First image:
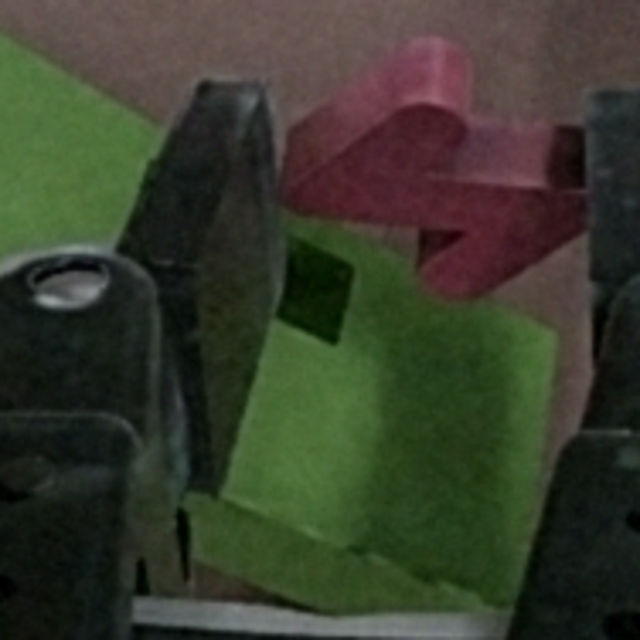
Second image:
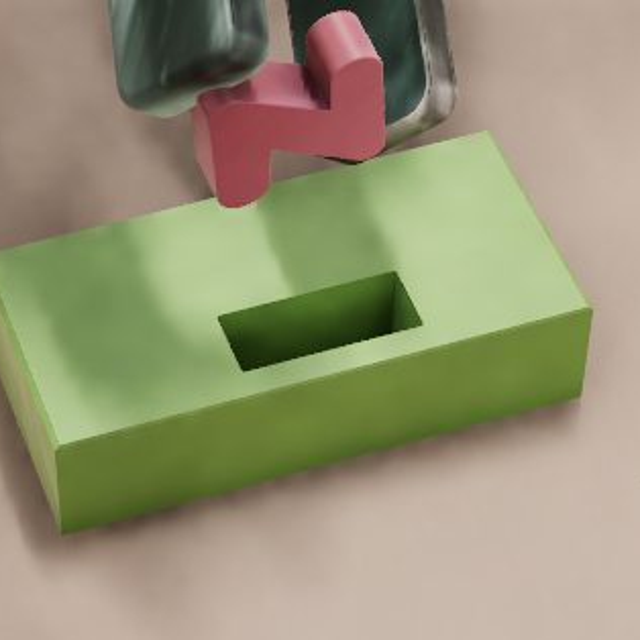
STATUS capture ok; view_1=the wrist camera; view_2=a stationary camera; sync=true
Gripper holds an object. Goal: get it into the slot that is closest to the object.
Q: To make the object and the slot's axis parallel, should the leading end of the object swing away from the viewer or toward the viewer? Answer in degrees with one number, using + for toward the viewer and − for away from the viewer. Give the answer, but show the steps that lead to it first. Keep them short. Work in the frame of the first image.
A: If it were straight, the object would be seen about 41° from end-on
It's seen about 50° from end-on
Its back end leans 50 - 41 = 9° away from the viewer, so its leading end points toward the viewer
Answer: -9

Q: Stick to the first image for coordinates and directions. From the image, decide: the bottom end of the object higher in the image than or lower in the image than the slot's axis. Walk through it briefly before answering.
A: Leading end at (367, 228), slot at (243, 254)
Gap along the axis ≈ 24.8 mm
Pushed straight in, it lands at (246, 312)
Its miss has a component of 49.5 px toward the bottom of the picture
Scale that way ≈ 9.31 px/mm
Offset = 49.5 / 9.31 = 5.3 mm
Answer: lower

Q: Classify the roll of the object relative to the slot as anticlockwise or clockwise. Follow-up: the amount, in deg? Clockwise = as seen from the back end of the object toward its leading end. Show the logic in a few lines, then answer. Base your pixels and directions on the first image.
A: Across its leading end, its midline runs from (274, 174) to (456, 277)
Matched to the slot, that would run from (274, 170) to (456, 280)
So it's rolled about 3° anticlockwise
Answer: 3 degrees anticlockwise

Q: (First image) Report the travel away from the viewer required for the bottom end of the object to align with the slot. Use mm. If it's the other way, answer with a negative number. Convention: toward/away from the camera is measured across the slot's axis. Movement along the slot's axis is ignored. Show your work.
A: The first image: leading end at (367, 228), slot at (243, 254)
The second image: leading end at (291, 163), slot at (320, 320)
Let g be the gap along the axis, d the offset away from the first image's camera, and s the offset downward in the first image
s ≈ 5.3 mm
In the first image it looks 11.2 mm out along the axis: 0.6 g + 0.8 d - 0.02 s = 11.2
In the second image it looks 20.9 mm out along the axis: 0.68 g - 0.72 d + 0.13 s = 20.9
Solving: g = 24.9 mm, d = -4.5 mm
Answer: 4.5
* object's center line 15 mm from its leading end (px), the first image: (469, 157)
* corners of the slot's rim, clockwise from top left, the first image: (150, 157), (356, 266), (337, 347), (122, 238)
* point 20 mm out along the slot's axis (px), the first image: (337, 183)
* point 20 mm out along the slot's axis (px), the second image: (323, 218)
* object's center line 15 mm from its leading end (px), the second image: (287, 93)
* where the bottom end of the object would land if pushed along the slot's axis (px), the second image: (289, 291)
